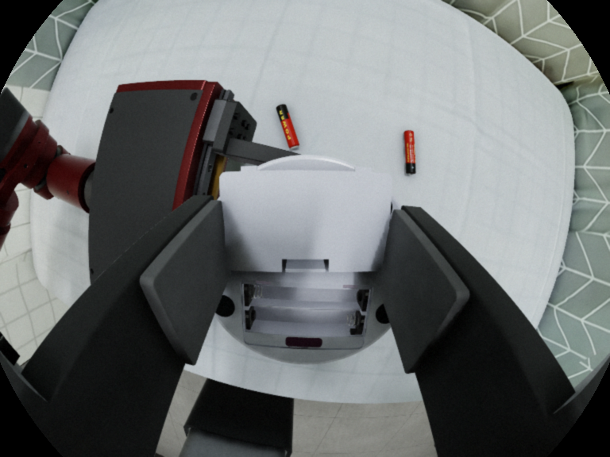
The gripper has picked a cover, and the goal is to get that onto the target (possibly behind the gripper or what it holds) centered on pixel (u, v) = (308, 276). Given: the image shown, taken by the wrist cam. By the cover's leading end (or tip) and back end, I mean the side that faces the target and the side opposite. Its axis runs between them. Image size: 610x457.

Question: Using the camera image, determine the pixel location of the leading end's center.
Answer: (305, 254)

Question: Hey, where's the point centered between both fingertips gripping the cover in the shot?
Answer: (305, 244)

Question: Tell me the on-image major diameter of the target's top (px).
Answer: 222 px

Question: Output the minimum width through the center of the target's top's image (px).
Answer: 210 px

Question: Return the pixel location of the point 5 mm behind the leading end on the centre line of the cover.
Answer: (305, 260)

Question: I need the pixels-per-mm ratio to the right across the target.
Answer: 2.8

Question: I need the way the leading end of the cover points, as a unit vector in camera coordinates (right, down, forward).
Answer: [-0.01, -0.25, 0.97]

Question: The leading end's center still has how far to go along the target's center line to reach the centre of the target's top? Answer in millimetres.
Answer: 5 mm

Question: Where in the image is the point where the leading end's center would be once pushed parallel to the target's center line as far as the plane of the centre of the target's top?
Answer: (305, 251)

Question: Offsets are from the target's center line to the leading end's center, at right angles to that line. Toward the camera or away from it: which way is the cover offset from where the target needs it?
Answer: Toward

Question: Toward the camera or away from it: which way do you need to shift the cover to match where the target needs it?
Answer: Away

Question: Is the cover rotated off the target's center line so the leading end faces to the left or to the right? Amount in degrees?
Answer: 0°
